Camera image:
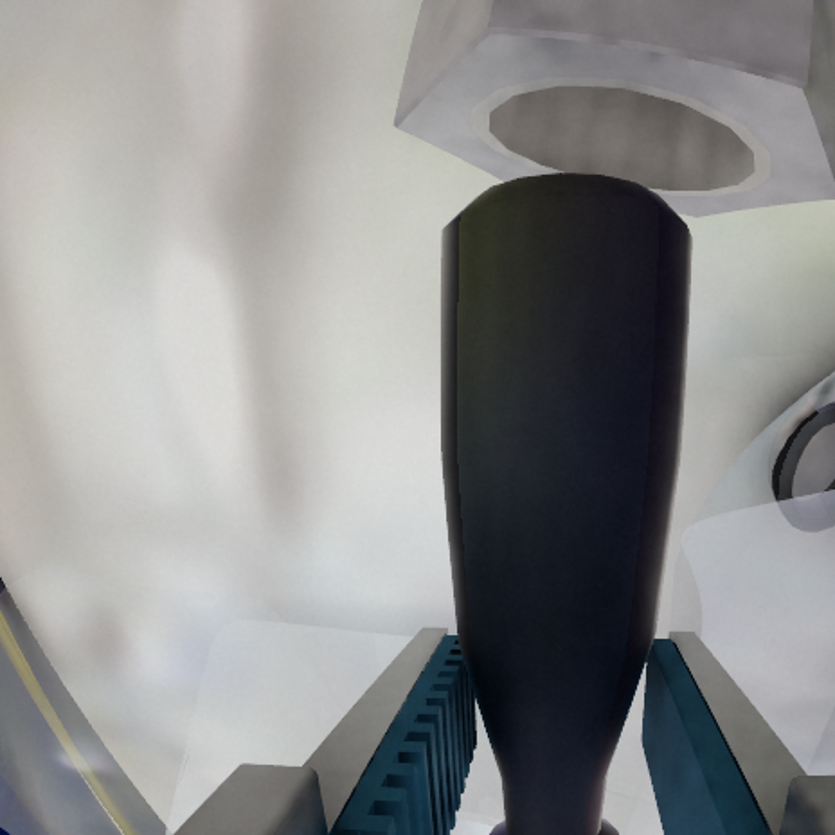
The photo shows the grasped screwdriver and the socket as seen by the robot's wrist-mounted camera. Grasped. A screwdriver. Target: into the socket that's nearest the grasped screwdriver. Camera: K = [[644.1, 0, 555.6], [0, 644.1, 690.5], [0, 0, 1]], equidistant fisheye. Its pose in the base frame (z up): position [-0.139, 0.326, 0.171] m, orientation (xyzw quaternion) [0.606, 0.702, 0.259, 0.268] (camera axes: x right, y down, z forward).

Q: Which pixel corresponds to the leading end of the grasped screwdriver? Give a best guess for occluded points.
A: x=572, y=200
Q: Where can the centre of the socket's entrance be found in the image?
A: x=623, y=144
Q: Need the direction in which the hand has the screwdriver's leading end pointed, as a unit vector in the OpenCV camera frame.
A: [0.02, -0.91, -0.41]
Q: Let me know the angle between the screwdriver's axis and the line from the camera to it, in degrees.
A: 71
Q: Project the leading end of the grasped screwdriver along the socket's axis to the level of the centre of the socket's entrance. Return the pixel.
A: x=585, y=120
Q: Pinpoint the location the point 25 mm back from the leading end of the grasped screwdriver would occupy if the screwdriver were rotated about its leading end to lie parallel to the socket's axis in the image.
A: x=542, y=402
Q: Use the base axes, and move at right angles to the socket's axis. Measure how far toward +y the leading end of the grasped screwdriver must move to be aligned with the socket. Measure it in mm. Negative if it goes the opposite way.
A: 4.9
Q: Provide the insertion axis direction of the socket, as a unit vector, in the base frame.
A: [-0.95, 0.00, -0.32]
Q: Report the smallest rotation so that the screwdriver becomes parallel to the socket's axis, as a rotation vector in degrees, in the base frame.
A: [2, 1, -6]
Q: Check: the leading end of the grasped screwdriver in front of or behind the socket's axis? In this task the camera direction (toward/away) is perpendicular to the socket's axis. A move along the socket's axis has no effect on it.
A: in front
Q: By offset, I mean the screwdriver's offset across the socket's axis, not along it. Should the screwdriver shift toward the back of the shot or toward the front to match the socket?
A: Toward the back
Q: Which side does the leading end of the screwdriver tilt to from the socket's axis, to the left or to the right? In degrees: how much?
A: 7° left
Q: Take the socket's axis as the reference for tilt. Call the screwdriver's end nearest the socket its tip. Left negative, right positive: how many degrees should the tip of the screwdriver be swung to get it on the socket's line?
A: 7°
